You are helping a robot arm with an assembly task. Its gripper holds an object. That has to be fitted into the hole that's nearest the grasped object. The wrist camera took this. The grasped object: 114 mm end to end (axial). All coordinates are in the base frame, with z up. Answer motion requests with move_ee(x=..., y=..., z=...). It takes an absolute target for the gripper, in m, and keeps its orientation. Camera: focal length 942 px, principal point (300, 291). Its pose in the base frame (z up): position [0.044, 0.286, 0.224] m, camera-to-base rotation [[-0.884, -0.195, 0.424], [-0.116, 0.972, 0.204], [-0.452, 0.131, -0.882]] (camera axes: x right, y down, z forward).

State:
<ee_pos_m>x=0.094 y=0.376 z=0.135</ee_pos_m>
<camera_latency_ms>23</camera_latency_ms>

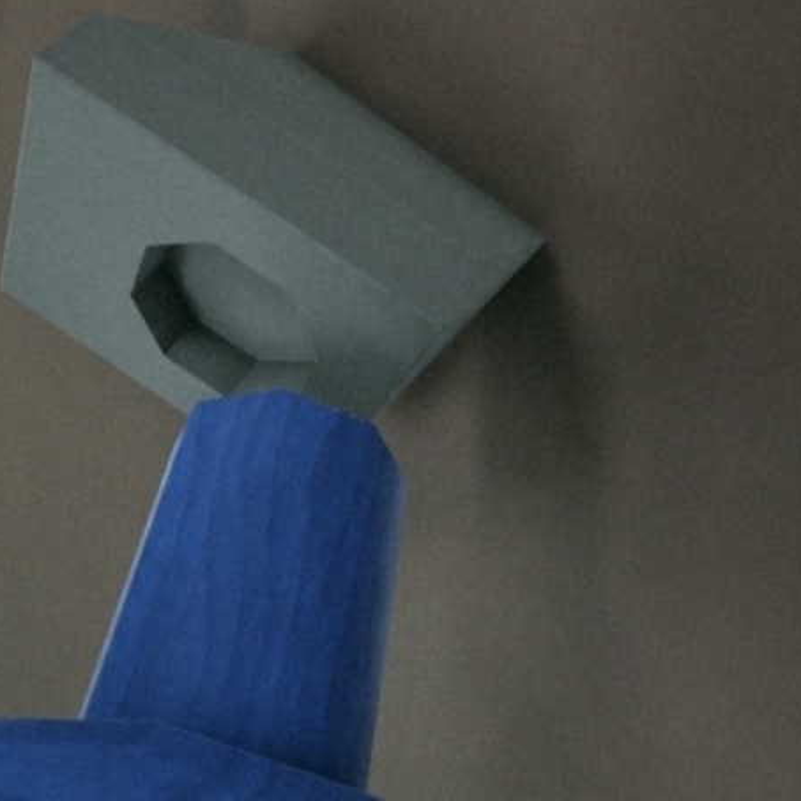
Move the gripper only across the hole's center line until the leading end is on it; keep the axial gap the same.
move_ee(x=0.116, y=0.370, z=0.138)
